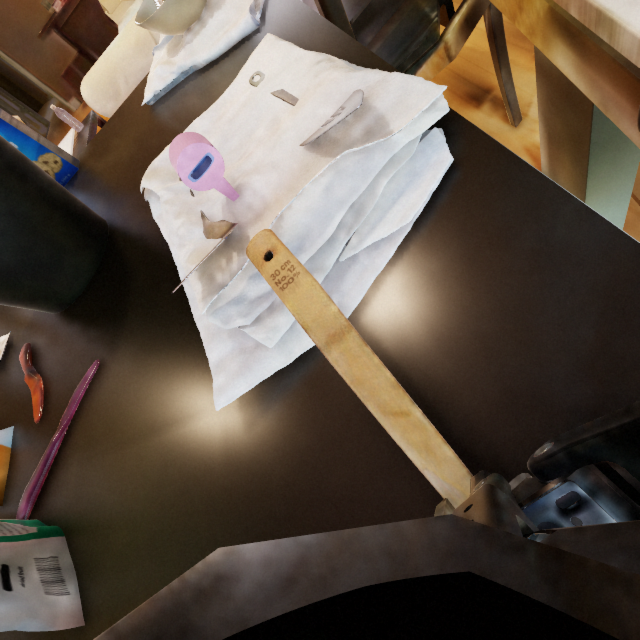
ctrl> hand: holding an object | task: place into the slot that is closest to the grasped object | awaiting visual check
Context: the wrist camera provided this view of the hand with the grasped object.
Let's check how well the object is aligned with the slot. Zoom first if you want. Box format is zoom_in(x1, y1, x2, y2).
zoom_in(90, 120, 340, 370)
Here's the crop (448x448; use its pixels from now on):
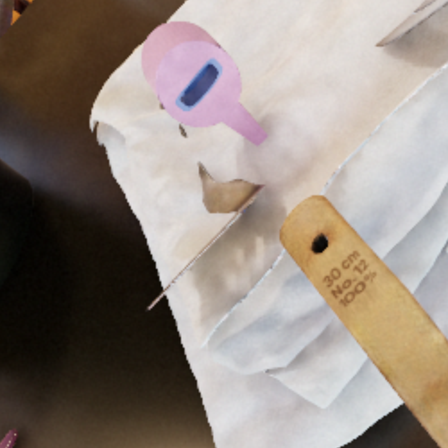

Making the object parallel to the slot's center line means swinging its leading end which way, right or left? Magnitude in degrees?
4° right

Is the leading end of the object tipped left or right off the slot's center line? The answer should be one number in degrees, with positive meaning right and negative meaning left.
-4

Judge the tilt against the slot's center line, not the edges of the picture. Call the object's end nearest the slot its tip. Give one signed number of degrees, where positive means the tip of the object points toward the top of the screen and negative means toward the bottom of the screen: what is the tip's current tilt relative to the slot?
6

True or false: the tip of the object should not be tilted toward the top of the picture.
True

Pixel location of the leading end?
(298, 213)

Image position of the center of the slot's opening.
(200, 86)

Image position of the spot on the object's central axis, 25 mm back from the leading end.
(332, 255)

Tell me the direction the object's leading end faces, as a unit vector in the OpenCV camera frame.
[-0.55, -0.67, 0.51]

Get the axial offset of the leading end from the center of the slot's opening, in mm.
125

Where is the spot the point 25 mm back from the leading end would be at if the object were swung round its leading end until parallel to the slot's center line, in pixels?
(327, 251)

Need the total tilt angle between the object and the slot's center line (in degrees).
8
